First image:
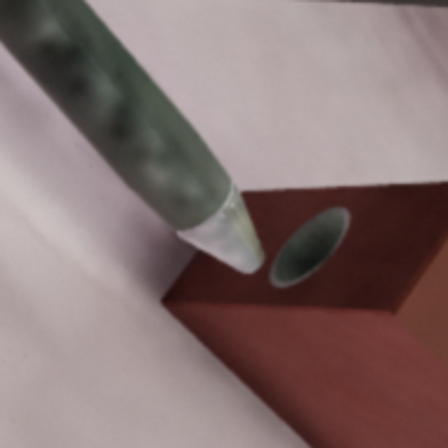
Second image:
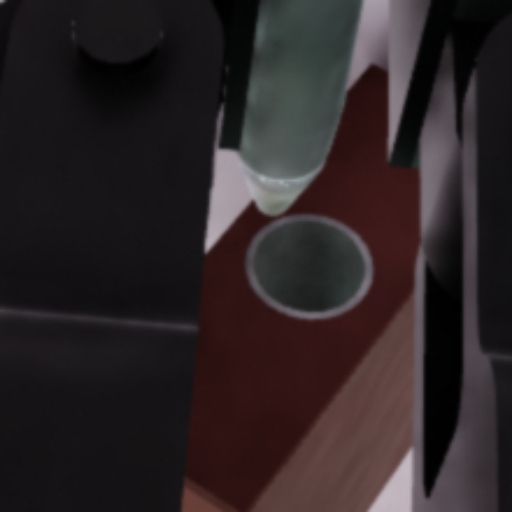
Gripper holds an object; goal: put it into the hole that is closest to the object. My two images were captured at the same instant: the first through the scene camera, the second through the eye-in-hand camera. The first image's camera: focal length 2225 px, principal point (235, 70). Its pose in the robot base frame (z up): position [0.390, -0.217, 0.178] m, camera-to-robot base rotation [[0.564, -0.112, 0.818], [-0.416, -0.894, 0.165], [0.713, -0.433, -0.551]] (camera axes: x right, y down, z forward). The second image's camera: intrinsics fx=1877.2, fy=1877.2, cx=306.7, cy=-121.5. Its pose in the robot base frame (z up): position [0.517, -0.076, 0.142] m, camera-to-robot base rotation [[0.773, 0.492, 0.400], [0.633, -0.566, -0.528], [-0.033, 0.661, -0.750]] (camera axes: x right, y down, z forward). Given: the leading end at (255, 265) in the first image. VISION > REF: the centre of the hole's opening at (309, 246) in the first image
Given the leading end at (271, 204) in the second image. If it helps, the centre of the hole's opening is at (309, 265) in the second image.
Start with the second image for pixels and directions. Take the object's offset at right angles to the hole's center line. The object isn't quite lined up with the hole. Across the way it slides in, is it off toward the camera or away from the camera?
away
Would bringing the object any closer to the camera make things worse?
No
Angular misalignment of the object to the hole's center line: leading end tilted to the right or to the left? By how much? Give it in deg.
1 deg left
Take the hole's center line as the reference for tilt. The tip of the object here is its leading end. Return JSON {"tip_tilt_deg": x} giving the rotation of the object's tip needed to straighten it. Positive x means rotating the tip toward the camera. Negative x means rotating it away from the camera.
{"tip_tilt_deg": 4}
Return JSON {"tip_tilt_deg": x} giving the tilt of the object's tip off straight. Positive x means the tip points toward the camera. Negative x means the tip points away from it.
{"tip_tilt_deg": -4}
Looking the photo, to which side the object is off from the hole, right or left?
Left
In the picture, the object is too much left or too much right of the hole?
Too much left
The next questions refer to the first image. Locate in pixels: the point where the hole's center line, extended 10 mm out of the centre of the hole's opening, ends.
(254, 191)
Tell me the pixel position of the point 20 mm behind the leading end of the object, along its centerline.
(152, 147)
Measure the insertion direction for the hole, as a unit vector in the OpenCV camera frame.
[0.66, 0.68, 0.32]
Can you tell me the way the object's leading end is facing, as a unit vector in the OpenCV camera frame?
[0.60, 0.72, 0.35]
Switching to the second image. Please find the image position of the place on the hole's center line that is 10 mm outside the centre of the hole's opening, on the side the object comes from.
(318, 201)
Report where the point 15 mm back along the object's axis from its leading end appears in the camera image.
(285, 113)
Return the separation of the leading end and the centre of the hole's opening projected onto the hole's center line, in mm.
3.4
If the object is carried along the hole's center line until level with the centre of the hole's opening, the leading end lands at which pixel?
(269, 225)
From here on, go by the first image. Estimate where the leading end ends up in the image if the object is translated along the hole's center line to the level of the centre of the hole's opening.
(274, 284)
